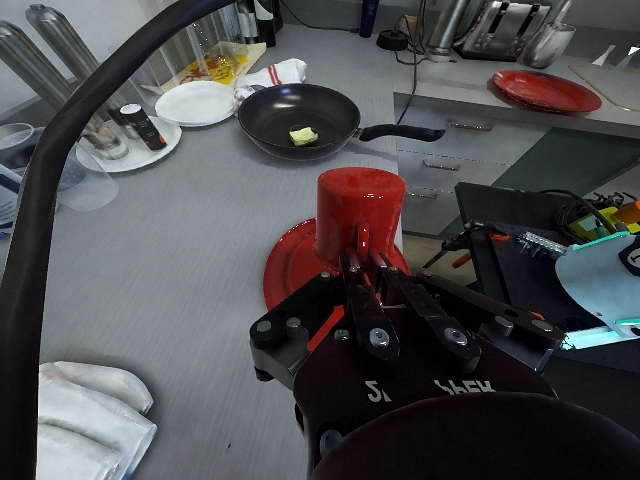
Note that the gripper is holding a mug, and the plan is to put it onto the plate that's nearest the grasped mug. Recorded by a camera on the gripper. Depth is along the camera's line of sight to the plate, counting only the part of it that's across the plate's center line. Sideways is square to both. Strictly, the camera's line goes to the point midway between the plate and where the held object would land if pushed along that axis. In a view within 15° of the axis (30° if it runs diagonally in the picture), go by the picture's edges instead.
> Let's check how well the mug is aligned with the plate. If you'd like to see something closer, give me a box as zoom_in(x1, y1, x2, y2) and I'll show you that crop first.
zoom_in(200, 160, 470, 430)
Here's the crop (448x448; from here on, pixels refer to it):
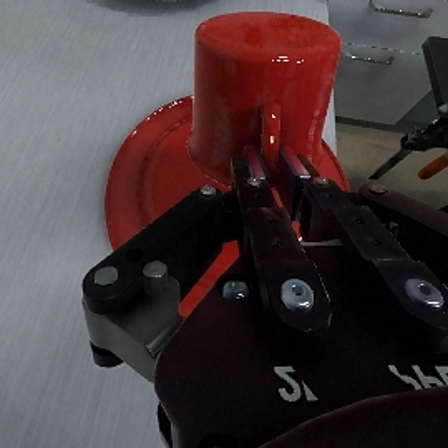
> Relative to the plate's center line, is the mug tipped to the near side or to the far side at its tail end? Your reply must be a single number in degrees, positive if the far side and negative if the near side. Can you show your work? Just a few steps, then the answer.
Lower end at (252, 146)
50 mm back along its center line: (260, 80)
If it were straight, that would be at (269, 104)
The difference has a component of 25.3 px to the far side
At about 1.34 px/mm, that's 25.3 / 1.34 = 18.9 mm
Its tail end leans asin(18.9 / 50) = 22° that way, so its lower end points to the near side
=> 22
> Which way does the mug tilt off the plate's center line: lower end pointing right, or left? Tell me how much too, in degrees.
12° right
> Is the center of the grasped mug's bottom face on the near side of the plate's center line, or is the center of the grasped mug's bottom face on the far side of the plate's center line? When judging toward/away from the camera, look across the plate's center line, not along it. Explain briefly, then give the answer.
Lower end at (252, 146), plate at (232, 183)
Gap along the axis ≈ 104.8 mm
Pushed straight on, it lands at (232, 196)
Its miss has a component of 11.2 px to the near side
Scale that way ≈ 0.95 px/mm
Offset = 11.2 / 0.95 = 11.8 mm
=> near side
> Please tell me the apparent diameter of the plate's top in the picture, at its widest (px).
145
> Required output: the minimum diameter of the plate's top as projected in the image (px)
133
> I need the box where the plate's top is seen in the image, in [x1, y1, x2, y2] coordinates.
[160, 123, 302, 259]
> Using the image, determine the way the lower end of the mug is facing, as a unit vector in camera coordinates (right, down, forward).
[0.00, 0.82, 0.57]
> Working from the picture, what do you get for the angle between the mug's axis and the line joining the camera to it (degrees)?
54
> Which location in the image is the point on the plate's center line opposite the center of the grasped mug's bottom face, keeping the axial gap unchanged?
(251, 130)
